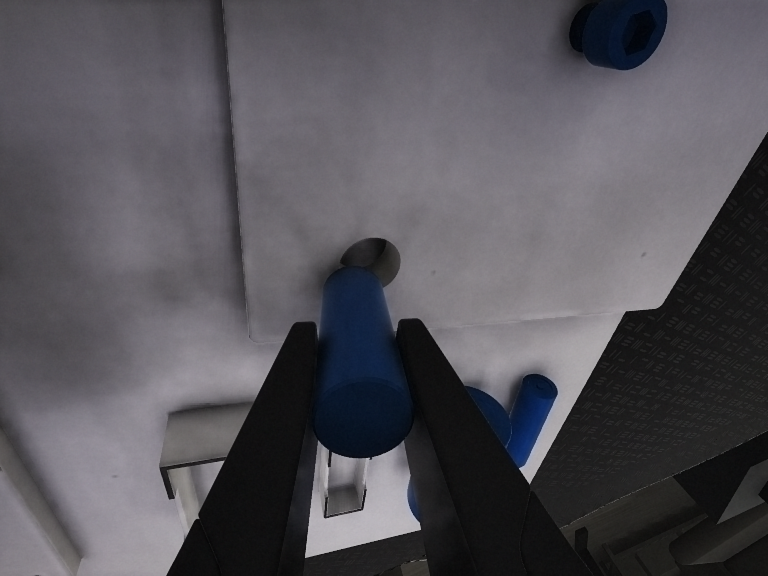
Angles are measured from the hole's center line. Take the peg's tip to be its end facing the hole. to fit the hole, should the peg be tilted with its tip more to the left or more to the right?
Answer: left
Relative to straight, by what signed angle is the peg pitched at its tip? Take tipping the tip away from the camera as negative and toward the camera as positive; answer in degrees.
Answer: -14°
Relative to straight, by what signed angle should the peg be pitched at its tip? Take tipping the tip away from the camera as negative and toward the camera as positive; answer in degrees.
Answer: +14°
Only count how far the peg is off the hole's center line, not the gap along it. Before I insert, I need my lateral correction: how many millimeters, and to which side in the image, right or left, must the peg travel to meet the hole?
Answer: 7.1 mm, right
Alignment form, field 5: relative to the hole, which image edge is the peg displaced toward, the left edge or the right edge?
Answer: Left edge
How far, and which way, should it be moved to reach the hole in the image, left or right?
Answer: 7.1 mm right
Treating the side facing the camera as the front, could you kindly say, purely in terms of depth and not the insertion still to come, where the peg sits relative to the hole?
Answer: Behind it
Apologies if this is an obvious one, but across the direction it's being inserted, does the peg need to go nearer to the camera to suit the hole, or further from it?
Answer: nearer
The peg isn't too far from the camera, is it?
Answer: Yes, it is.
